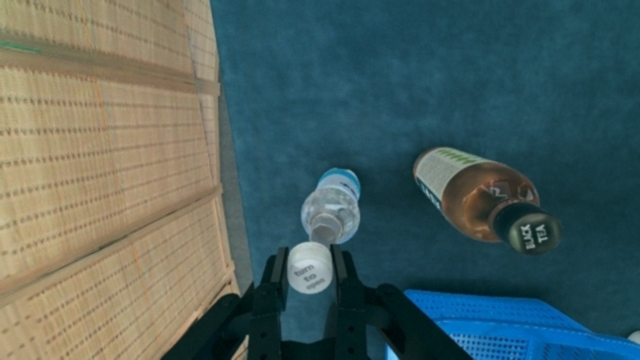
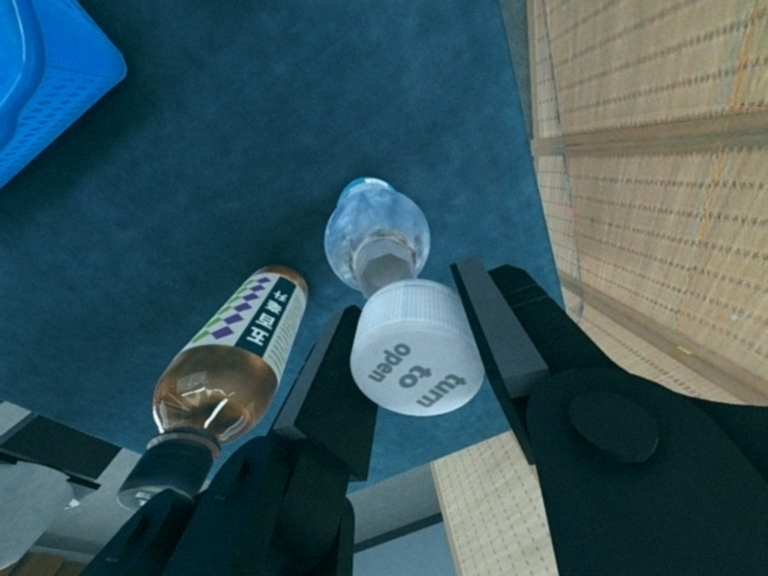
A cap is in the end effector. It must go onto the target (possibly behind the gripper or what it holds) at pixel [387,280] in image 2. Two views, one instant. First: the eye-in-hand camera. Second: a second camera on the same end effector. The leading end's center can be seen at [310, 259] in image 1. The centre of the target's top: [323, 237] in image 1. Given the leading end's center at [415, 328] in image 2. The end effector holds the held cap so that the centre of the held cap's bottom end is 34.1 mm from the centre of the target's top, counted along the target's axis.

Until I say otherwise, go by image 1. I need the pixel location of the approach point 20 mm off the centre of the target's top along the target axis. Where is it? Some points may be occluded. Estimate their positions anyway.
[319, 249]
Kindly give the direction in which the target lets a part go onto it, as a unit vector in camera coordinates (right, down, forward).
[0.17, -0.25, 0.95]
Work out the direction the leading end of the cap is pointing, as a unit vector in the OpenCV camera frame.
[-0.04, -0.35, 0.93]
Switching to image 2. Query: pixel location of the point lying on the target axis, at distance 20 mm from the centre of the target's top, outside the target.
[394, 306]
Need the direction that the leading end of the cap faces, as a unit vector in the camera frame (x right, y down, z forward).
[0.13, -0.48, 0.87]
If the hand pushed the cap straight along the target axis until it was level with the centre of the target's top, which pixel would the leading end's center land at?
[396, 275]
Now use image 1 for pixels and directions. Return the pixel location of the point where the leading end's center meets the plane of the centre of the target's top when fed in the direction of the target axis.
[318, 236]
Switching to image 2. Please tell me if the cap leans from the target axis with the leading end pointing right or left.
Right
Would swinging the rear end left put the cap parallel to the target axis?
No
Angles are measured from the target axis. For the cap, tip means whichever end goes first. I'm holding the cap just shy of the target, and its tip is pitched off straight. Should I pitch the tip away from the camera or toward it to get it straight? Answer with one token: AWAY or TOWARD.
TOWARD
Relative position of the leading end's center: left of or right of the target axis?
Right
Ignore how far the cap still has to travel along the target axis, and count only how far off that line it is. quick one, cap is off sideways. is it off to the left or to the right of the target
to the right
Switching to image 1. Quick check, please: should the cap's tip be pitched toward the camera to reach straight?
No
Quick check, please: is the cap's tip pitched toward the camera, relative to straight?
Yes
